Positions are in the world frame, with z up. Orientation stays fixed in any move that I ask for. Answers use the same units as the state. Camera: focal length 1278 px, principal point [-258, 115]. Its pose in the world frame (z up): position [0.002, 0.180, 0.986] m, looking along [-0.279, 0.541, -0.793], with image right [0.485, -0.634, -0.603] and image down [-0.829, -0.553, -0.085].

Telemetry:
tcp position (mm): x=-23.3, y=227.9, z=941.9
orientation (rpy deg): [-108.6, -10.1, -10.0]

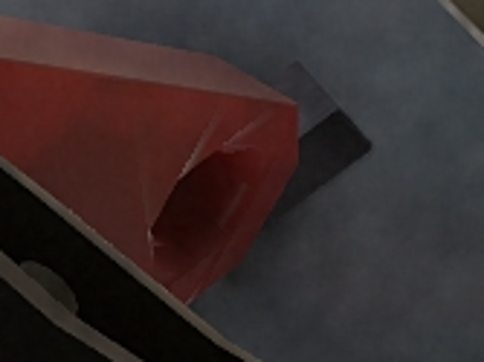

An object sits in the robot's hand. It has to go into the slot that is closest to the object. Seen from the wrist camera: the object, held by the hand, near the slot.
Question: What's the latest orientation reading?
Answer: [-108.6, -10.1, -10.0]

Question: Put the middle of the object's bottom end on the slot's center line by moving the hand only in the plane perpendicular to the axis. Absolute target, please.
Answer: x=-22.7, y=228.3, z=941.9

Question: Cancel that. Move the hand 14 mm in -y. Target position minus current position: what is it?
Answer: x=0.0, y=-14.0, z=0.0
